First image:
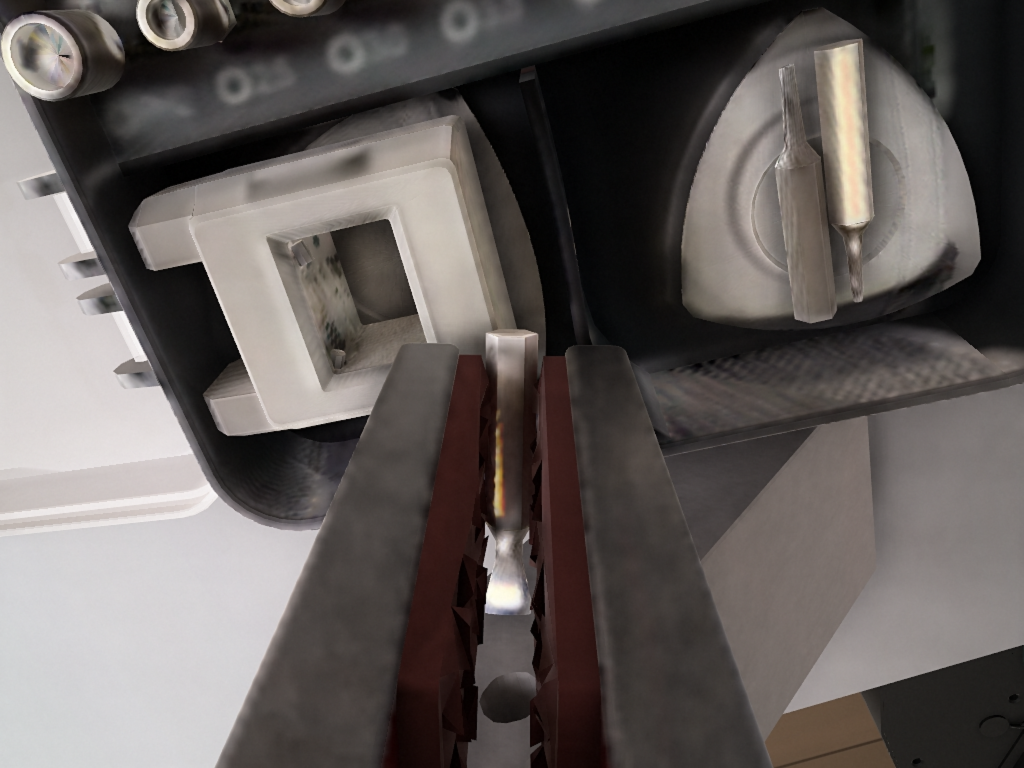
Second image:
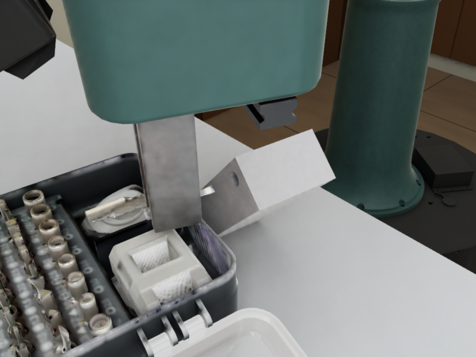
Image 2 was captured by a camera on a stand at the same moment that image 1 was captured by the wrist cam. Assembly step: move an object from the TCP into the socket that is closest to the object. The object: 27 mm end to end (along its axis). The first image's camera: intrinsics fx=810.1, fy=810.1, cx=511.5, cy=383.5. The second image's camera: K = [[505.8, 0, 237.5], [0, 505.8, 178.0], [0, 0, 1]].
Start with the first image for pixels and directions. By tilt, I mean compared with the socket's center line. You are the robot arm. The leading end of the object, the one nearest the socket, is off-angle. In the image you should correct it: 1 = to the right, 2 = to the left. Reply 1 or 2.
1
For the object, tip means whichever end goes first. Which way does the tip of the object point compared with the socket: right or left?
Left
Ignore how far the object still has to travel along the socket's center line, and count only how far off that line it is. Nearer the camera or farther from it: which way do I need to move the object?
Nearer the camera.
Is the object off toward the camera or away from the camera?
away from the camera
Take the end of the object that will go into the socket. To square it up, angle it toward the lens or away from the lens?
Away from the lens
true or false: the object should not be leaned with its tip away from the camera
false
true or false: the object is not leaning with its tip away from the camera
true
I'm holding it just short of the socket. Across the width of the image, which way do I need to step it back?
To the left.
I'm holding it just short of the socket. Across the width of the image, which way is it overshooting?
To the right.
